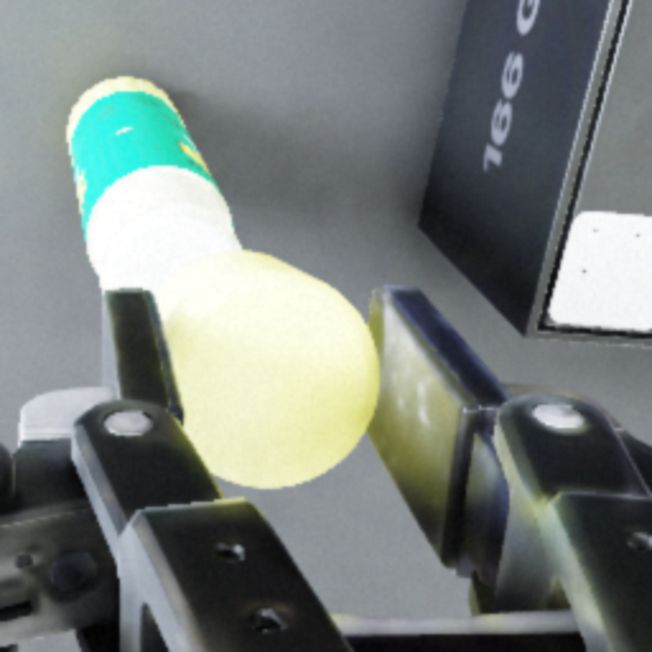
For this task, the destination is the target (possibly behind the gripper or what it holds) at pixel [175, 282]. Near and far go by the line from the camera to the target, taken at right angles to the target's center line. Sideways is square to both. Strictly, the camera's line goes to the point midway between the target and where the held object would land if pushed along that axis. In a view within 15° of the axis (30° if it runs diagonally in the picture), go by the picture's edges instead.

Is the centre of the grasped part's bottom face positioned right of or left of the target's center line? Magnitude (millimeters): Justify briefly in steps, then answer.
Leading end at [235, 346], target at [175, 282]
Gap along the axis ≈ 28.9 mm
Pushed straight on, it lands at [207, 280]
Its miss has a component of 30.9 px right
Scale that way ≈ 5.51 px/mm
Offset = 30.9 / 5.51 = 5.6 mm
Answer: right, 5.6 mm
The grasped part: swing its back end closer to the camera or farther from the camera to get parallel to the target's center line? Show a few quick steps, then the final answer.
If it were straight, the grasped part would be seen about 27° from end-on
It's seen about 14° from end-on
Its back end leans 27 - 14 = 13° closer to the camera, so its leading end points farther from the camera
Answer: farther
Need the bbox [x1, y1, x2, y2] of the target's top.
[106, 217, 243, 344]
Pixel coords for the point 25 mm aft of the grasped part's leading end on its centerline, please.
[265, 376]
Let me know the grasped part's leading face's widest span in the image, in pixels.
193 px
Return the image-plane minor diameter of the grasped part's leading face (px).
187 px
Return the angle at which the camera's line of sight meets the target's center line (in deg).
23°
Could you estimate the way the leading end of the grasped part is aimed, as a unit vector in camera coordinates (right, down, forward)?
[-0.02, -0.11, 0.99]
